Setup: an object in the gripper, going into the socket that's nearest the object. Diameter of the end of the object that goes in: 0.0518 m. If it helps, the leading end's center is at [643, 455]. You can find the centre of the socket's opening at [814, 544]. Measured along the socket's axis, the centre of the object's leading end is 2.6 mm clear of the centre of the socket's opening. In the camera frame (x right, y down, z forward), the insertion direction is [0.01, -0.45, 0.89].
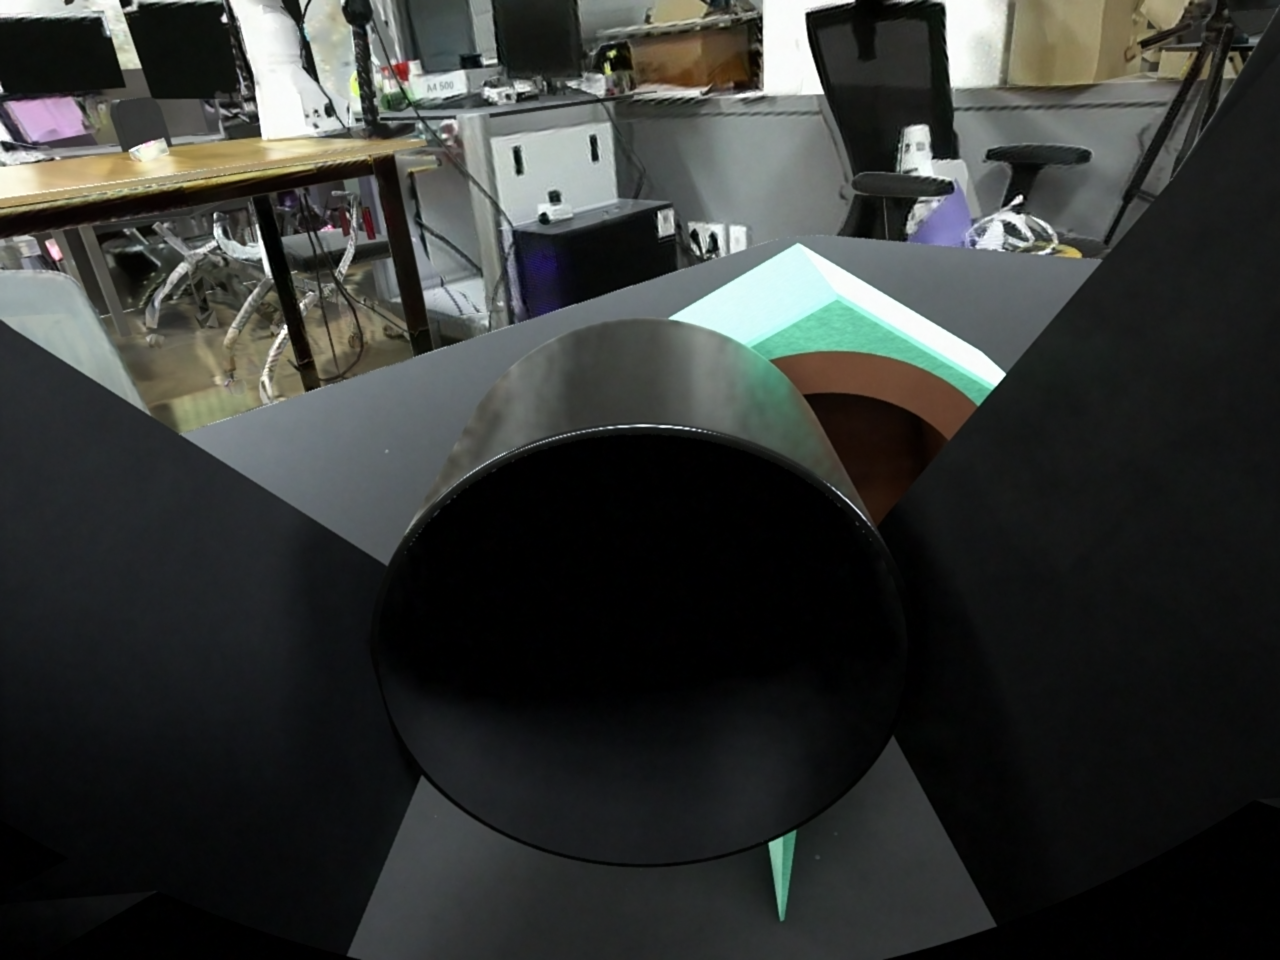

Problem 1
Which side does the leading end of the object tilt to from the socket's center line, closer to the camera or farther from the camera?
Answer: farther

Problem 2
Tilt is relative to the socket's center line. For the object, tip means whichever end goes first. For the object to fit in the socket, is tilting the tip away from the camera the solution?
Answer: No

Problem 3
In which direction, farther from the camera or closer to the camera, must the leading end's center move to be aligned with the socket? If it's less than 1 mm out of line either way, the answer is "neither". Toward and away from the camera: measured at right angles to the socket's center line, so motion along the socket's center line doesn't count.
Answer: farther

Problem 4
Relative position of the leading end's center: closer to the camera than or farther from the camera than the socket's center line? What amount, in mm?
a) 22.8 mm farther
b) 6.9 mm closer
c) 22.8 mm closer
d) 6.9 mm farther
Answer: c

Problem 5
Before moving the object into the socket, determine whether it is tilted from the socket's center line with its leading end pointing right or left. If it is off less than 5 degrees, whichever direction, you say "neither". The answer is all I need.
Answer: neither

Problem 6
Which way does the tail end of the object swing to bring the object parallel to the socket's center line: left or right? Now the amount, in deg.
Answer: left, 1 degree
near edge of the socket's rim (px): [794, 395]
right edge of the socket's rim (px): [980, 516]
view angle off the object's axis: 24 degrees
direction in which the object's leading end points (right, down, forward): [0.01, -0.43, 0.90]
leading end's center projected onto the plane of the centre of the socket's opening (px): [643, 448]
